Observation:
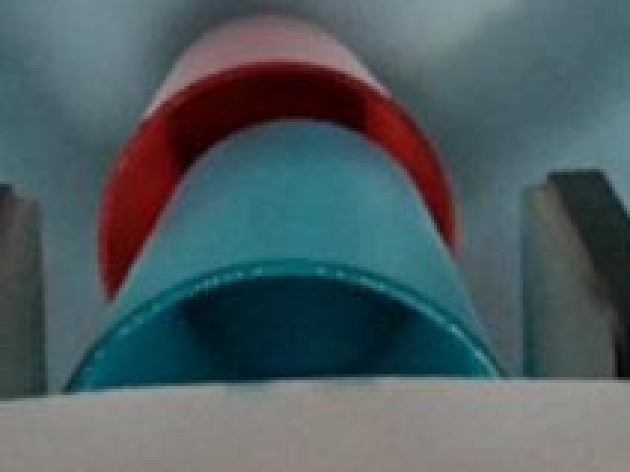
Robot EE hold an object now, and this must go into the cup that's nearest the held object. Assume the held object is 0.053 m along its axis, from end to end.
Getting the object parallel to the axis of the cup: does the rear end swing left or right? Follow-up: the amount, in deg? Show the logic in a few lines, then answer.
Leading end at [296, 249]
30 mm back along its center line: [292, 371]
If it were straight, that would be at [309, 355]
The difference has a component of 18.6 px left
At about 10.4 px/mm, that's 18.6 / 10.4 = 1.8 mm
Its rear end leans asin(1.8 / 30) = 3° that way, so its leading end points right
=> 3° right
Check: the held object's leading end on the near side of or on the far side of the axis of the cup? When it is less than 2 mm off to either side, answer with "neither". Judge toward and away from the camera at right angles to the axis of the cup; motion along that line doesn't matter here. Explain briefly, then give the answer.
Leading end at [296, 249], cup at [277, 238]
Gap along the axis ≈ 3.3 mm
Pushed straight in, it lands at [295, 239]
Its miss has a component of 3.3 px to the far side
Scale that way ≈ 8.4 px/mm
Offset = 3.3 / 8.4 = 0.4 mm
=> neither
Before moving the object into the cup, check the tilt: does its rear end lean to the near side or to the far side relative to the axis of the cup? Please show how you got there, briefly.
Leading end at [296, 249]
30 mm back along its center line: [292, 371]
If it were straight, that would be at [309, 355]
The difference has a component of 13.6 px to the far side
At about 10.04 px/mm, that's 13.6 / 10.04 = 1.4 mm
Its rear end leans asin(1.4 / 30) = 3° that way, so its leading end points to the near side
=> far side
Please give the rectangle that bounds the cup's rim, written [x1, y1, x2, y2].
[107, 72, 444, 402]
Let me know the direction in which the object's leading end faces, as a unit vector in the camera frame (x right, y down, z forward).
[-0.02, -0.13, 0.99]
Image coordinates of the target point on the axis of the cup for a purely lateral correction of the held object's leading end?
[278, 248]
